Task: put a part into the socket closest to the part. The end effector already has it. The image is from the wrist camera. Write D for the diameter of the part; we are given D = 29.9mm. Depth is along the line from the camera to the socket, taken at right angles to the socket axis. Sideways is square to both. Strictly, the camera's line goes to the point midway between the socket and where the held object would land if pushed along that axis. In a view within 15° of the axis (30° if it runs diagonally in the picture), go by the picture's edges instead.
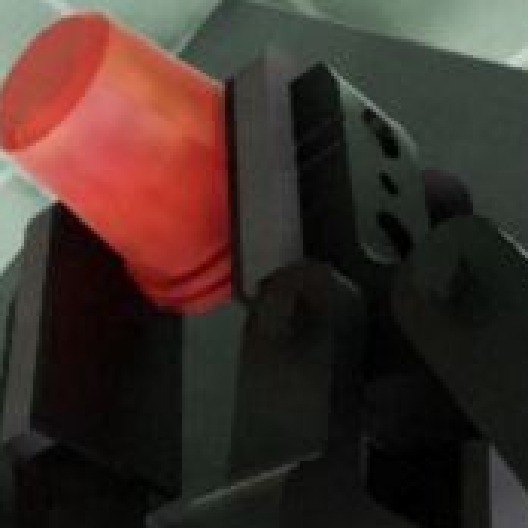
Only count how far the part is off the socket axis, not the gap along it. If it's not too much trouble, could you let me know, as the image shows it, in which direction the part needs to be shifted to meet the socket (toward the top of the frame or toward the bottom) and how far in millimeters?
Toward the top of the frame, 8.6 mm
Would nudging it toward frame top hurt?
No
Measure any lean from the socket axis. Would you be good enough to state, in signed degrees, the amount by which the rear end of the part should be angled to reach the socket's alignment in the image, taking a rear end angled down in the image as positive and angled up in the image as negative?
-4°
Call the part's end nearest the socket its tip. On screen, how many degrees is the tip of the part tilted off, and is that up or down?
4°, up
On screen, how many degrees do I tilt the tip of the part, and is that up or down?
4°, down
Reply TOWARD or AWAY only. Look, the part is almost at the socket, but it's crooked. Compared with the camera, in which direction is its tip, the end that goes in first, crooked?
AWAY
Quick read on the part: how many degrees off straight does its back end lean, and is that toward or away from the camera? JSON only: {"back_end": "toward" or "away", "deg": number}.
{"back_end": "toward", "deg": 4}
